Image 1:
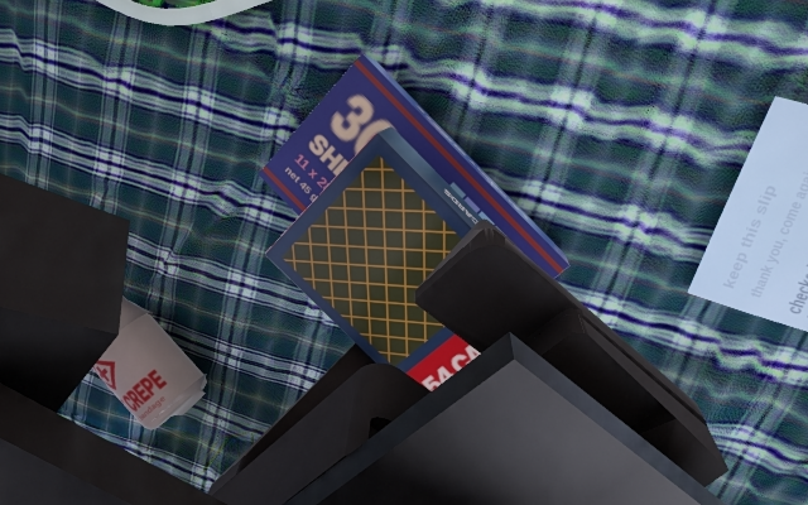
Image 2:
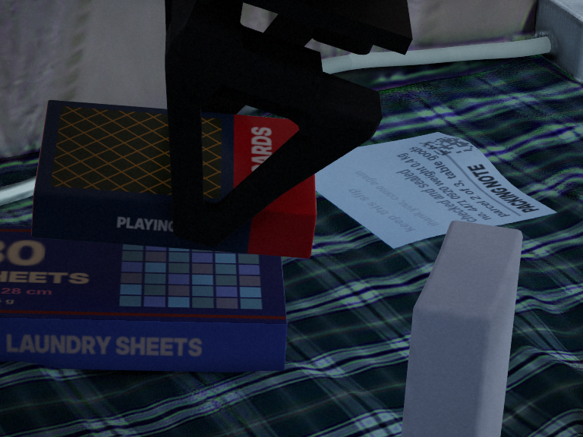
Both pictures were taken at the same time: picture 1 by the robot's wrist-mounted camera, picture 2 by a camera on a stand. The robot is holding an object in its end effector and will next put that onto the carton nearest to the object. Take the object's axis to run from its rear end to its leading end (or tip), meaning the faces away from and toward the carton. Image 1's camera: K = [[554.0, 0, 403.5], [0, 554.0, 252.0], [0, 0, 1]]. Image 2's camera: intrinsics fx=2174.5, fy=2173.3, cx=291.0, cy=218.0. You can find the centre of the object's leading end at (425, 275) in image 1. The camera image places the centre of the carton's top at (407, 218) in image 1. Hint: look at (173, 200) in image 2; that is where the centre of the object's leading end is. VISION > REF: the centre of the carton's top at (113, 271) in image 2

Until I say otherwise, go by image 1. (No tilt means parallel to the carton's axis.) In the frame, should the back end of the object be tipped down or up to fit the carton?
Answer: up

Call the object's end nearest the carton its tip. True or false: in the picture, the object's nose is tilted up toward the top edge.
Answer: True

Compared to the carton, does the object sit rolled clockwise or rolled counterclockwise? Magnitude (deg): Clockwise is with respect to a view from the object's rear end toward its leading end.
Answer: 1° clockwise

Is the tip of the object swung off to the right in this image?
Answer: Yes.

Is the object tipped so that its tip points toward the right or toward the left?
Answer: Its tip points toward the right.

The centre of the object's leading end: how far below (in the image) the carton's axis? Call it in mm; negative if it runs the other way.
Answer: +15.5
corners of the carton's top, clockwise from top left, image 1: (361, 50), (571, 266), (448, 370), (255, 174)
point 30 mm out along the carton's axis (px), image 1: (391, 231)
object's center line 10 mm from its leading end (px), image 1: (419, 286)
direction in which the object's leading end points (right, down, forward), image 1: [0.24, -0.33, 0.91]
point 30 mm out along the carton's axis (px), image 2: (115, 192)
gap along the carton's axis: 28.9 mm
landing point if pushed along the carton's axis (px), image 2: (171, 276)
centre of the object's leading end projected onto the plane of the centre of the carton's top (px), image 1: (436, 257)

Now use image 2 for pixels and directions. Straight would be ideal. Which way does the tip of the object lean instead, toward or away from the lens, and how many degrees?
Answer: Away from the lens, 7°

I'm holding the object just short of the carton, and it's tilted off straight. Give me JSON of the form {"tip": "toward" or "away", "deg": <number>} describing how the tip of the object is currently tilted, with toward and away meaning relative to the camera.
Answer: {"tip": "away", "deg": 7}

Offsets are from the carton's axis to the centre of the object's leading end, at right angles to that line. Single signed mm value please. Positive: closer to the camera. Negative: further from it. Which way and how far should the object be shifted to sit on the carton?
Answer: -2.7

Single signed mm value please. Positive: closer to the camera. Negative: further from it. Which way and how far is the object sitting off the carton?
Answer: 2.7
